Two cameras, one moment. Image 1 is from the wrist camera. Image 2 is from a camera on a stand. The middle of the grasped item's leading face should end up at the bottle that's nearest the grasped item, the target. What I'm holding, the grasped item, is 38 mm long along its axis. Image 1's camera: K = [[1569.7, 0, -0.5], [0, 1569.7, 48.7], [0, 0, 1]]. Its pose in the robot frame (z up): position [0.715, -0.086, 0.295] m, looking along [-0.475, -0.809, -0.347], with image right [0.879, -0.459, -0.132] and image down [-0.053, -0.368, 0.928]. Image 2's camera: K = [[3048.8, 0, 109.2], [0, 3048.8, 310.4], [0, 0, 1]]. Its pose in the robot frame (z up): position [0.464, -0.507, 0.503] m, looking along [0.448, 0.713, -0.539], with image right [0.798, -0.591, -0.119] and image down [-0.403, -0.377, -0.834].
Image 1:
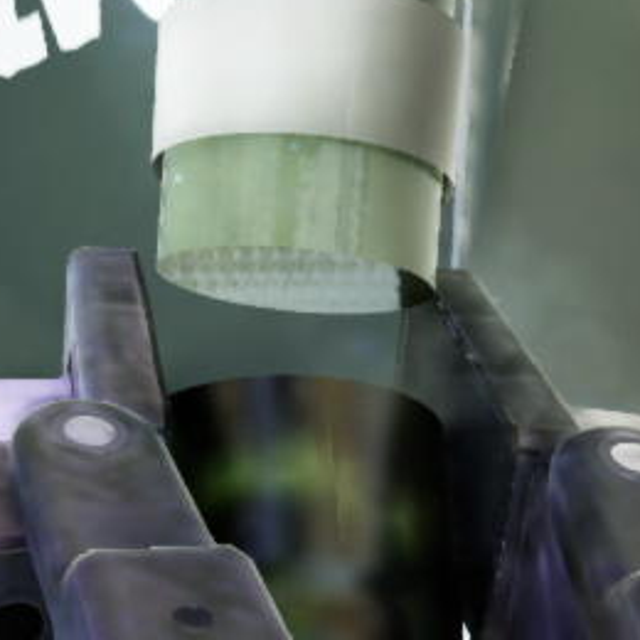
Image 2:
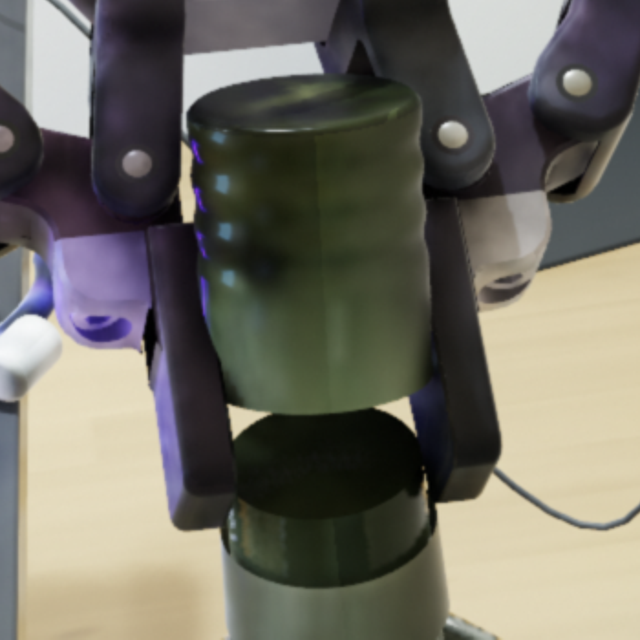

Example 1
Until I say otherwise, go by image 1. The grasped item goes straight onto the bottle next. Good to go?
Not yet. Swing the grasped item's back end 7 degrees to the left and 14 degrees further from the camera, pivoting on its leading end. Move the grasped item 2.2 mm nearer to the camera. Then slide it straight on.
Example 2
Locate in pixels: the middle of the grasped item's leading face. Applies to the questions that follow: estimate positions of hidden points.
(282, 439)
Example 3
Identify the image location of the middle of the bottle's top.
(292, 281)
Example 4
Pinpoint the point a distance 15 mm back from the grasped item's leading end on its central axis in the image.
(291, 596)
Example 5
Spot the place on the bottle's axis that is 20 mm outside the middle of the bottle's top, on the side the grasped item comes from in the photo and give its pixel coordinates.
(278, 487)
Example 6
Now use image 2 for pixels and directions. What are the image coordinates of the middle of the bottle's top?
(321, 459)
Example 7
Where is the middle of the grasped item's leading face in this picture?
(318, 375)
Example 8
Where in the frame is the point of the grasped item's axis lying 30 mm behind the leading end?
(306, 158)
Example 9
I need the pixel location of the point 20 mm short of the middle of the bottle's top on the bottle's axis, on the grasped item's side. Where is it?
(309, 337)
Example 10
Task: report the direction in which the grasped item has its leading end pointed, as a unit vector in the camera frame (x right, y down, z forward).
[0.08, 0.95, 0.30]
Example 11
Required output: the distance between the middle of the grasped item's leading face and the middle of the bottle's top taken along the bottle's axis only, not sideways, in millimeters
15.2 mm
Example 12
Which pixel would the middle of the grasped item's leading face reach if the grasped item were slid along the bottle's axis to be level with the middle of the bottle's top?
(328, 467)
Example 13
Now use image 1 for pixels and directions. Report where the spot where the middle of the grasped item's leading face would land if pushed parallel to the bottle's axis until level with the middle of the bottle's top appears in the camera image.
(292, 286)
